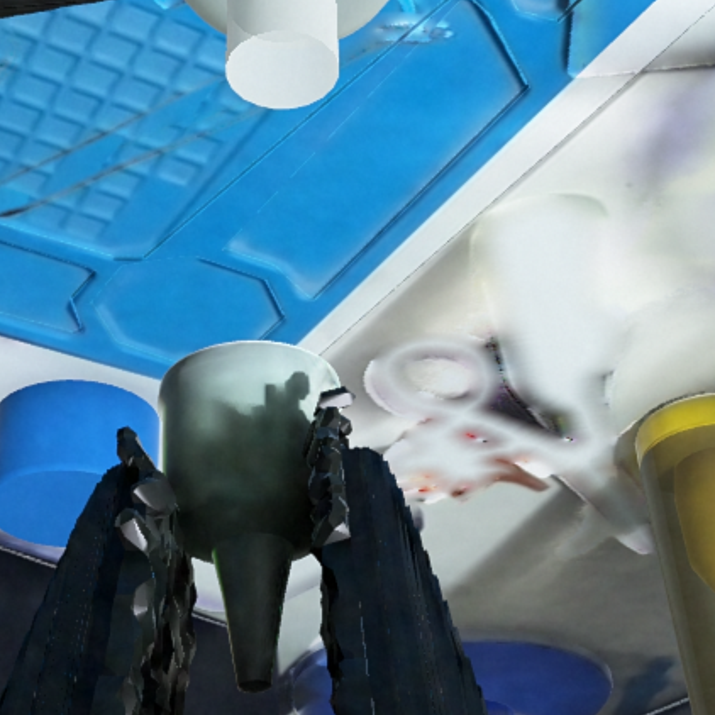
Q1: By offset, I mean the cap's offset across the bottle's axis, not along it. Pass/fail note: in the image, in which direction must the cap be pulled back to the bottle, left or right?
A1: Right
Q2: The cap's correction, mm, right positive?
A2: 3.0 mm
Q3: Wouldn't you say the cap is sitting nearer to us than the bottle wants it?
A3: No
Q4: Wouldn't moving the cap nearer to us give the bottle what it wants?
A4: Yes
